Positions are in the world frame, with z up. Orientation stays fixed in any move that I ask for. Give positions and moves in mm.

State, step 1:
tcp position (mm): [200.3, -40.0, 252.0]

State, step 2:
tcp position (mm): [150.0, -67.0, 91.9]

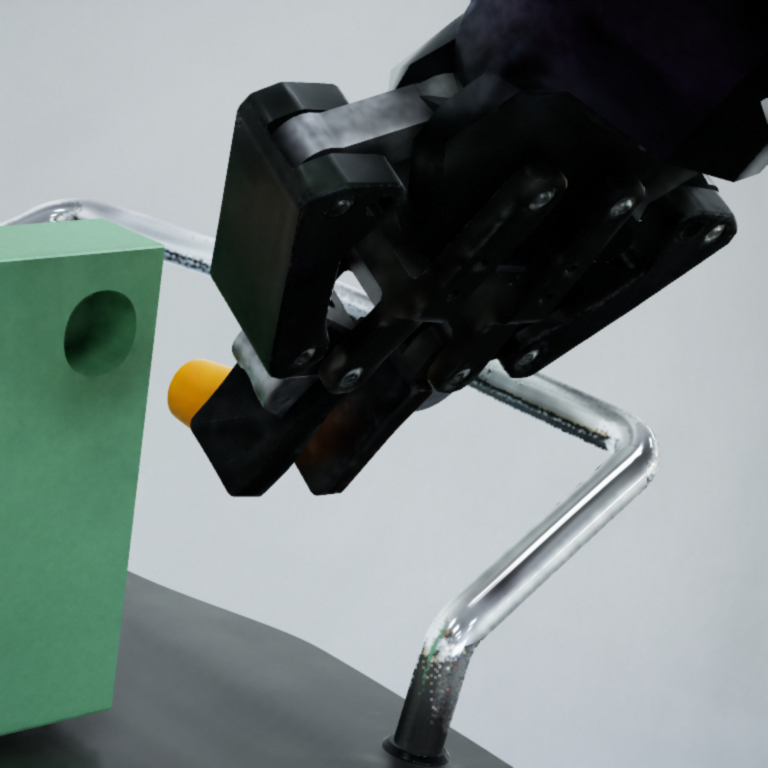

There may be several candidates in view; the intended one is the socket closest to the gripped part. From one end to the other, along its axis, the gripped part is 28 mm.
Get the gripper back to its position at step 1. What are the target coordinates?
[200.3, -40.0, 252.0]
